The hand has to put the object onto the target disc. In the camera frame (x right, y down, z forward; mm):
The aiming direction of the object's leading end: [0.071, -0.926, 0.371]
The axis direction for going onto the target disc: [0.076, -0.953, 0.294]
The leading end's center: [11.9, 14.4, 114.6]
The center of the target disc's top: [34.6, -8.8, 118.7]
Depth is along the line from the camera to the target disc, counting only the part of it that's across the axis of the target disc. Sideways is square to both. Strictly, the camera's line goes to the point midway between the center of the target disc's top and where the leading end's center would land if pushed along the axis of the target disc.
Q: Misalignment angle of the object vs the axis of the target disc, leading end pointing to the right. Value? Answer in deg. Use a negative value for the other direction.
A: -1
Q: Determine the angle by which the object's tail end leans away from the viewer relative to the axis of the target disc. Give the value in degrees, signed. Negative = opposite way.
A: -5
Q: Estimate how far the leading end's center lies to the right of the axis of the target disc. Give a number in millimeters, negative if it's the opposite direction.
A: -21
